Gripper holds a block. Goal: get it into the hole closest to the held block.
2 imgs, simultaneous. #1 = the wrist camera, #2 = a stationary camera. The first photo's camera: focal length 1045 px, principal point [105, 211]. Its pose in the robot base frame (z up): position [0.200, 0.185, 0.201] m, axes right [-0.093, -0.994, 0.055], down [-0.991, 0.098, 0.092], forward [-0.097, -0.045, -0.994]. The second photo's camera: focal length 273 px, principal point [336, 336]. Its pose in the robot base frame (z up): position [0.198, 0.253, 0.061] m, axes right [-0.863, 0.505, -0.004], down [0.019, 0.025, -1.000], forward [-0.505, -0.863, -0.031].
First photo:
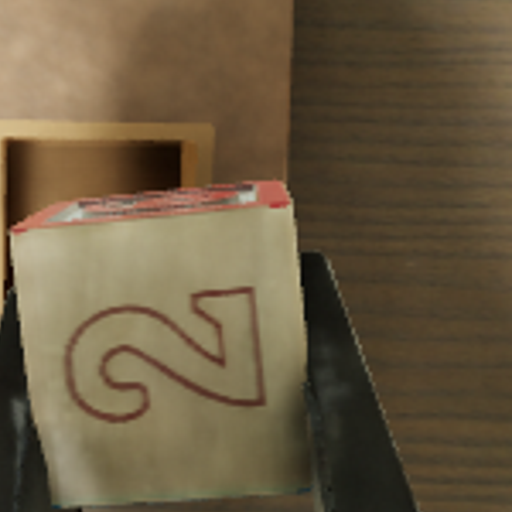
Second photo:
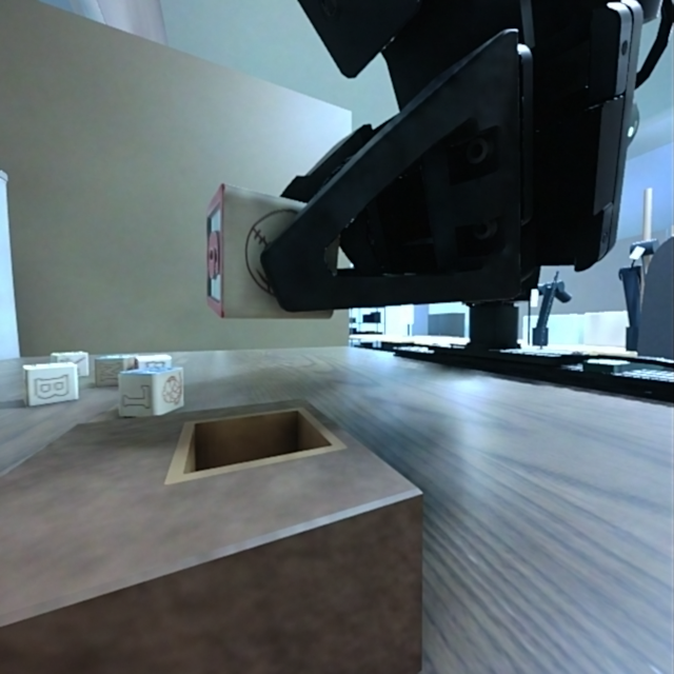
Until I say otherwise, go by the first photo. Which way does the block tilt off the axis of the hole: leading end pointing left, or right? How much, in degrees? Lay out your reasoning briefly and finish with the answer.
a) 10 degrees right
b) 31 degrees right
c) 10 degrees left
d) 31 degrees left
Leading end at [178, 304]
30 mm back along its center line: [161, 361]
If it were straight, that would be at [214, 357]
The difference has a component of 52.7 px left
At about 9.69 px/mm, that's 52.7 / 9.69 = 5.4 mm
Its rear end leans asin(5.4 / 30) = 10° that way, so its leading end points right
Answer: a
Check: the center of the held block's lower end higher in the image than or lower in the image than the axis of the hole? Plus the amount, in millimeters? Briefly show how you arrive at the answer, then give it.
Leading end at [178, 304], hole at [97, 238]
Gap along the axis ≈ 33.2 mm
Pushed straight in, it lands at [153, 267]
Its miss has a component of 29.9 px toward the bottom of the picture
Scale that way ≈ 6.12 px/mm
Offset = 29.9 / 6.12 = 4.9 mm
Answer: lower, 4.9 mm
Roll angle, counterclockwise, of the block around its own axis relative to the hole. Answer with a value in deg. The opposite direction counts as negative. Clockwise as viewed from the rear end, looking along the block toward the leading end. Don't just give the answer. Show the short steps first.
Across its leading end, its midline runs from [70, 314] to [290, 294]
Matched to the hole, that would run from [69, 300] to [290, 309]
So it's rolled about 8° counterclockwise
Answer: 8
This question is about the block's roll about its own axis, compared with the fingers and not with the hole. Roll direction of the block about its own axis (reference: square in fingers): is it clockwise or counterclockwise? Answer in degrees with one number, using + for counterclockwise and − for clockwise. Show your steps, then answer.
Across its leading end, its midline runs from [70, 314] to [290, 294]
Square in the fingers, that would run from [70, 317] to [289, 291]
So it's rolled about 2° clockwise
Answer: -2
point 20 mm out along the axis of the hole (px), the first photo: [103, 254]
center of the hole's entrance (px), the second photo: [256, 433]
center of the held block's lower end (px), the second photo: [266, 313]
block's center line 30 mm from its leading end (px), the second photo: [270, 208]
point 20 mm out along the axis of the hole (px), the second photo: [255, 360]
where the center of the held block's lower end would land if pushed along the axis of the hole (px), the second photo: [268, 420]
